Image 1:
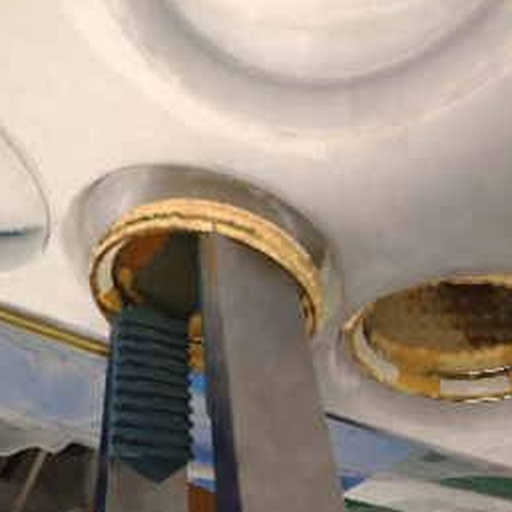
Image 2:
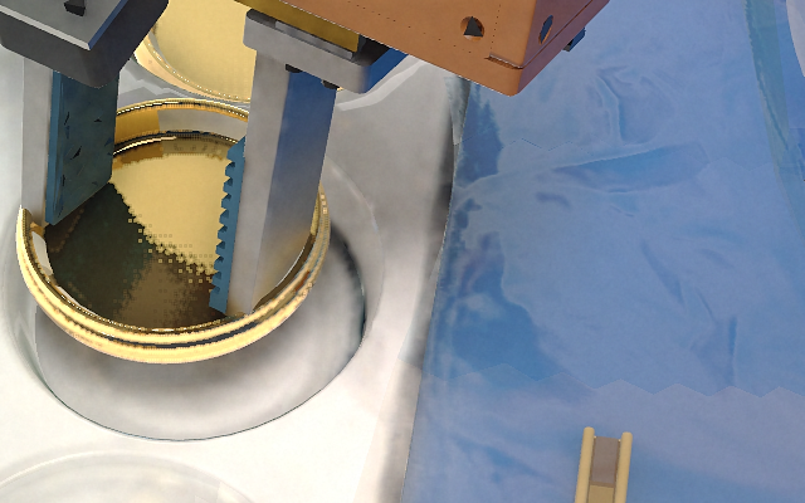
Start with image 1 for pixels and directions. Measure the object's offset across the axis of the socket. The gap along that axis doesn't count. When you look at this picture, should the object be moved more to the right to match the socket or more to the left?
left
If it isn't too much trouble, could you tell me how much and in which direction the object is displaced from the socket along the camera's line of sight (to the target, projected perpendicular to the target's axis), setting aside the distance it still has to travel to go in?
3.7 mm toward the camera
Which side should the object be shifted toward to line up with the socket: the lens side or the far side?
the far side
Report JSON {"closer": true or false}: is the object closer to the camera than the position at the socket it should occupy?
{"closer": true}
